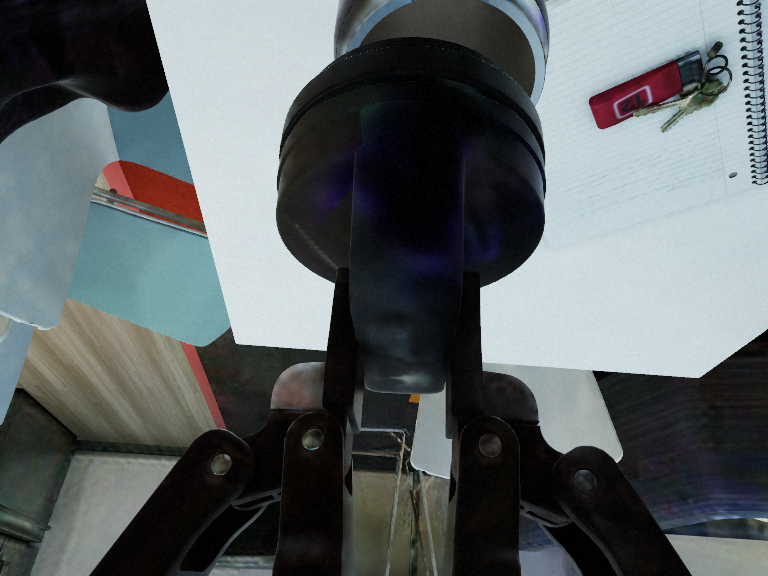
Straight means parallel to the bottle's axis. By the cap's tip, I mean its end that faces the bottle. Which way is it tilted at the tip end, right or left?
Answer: right
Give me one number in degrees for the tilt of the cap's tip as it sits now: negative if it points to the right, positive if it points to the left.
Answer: -1.6°
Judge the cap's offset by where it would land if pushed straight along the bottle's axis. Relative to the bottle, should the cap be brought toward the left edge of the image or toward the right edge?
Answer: It should be brought toward the right edge.
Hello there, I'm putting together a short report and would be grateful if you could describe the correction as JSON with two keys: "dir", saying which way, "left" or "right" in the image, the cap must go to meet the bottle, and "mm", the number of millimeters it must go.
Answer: {"dir": "right", "mm": 10.6}
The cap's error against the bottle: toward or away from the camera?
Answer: Toward
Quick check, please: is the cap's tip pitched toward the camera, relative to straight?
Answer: Yes
